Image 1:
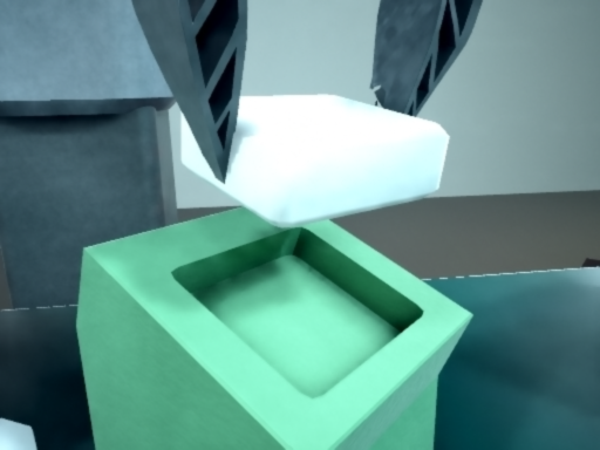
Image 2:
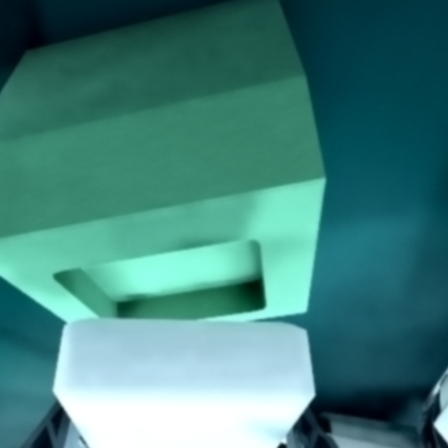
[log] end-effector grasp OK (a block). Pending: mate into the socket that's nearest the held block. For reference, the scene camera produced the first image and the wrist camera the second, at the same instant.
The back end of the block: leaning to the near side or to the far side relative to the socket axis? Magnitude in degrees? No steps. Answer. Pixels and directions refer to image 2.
near side, 12°

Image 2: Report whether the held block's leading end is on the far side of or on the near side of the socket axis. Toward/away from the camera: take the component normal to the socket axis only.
near side

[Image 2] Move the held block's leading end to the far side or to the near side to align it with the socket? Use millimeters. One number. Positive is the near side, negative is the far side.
-15.2

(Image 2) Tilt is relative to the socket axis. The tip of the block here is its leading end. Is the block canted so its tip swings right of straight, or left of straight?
Right

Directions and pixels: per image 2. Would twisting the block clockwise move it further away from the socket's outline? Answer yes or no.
Yes

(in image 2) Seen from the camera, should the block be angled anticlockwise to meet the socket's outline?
Yes

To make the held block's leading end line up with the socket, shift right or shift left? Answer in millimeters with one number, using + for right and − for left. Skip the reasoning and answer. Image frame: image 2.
-2.0

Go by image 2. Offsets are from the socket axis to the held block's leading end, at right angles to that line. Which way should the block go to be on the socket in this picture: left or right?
left
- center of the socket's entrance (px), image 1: (305, 292)
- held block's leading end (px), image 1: (307, 183)
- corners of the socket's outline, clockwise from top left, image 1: (165, 271), (301, 225), (427, 311), (312, 403)
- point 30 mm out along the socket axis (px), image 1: (337, 206)
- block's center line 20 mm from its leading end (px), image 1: (314, 115)
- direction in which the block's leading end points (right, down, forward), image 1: [-0.09, 0.92, 0.39]
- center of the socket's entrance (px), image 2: (173, 294)
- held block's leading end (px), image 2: (185, 364)
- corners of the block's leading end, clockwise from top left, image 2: (67, 314), (303, 320), (266, 398), (100, 396)
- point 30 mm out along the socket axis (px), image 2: (180, 381)
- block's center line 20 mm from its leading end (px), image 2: (184, 432)
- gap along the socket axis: 28.6 mm
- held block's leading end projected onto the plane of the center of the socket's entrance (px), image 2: (177, 273)
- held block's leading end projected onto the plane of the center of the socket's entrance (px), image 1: (281, 262)
